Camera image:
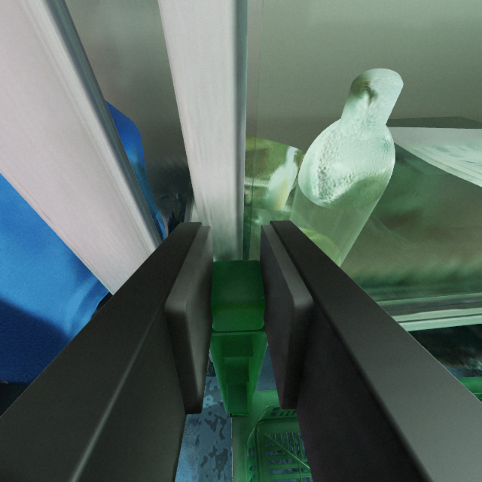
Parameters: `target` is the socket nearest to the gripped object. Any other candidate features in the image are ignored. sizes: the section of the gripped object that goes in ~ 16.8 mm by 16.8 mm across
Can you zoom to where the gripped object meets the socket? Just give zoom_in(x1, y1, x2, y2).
zoom_in(170, 360, 270, 460)
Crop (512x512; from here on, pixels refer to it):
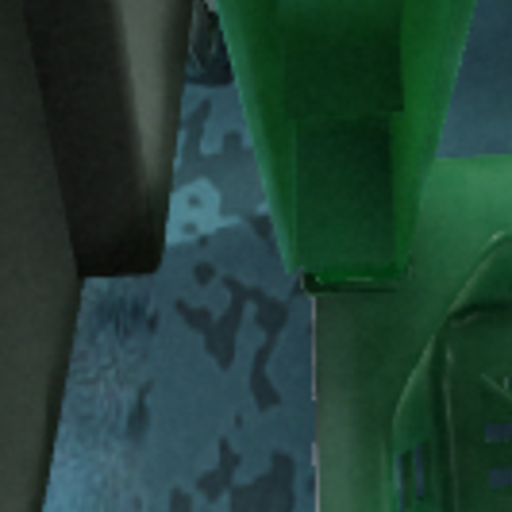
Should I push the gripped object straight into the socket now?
Not yet. Tilt the gripped object's top 4° toward the bottom of the picture, pivoting on its bottom. Move the gripped object 2.2 mm to the right. Then slide it straight in.
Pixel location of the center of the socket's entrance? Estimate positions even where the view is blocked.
(355, 217)
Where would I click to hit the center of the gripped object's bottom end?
(344, 213)
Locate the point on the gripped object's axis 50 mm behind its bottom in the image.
(344, 153)
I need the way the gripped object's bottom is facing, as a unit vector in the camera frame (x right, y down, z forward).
[-0.01, 0.74, 0.67]
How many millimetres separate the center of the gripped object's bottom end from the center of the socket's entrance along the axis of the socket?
Can't tell exactly when looking along the axis: about 0 to 5 mm. A side view would help.
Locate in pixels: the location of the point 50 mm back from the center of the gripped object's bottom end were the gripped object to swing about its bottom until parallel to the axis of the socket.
(343, 177)
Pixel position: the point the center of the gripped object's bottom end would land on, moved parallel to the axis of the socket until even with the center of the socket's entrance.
(344, 214)
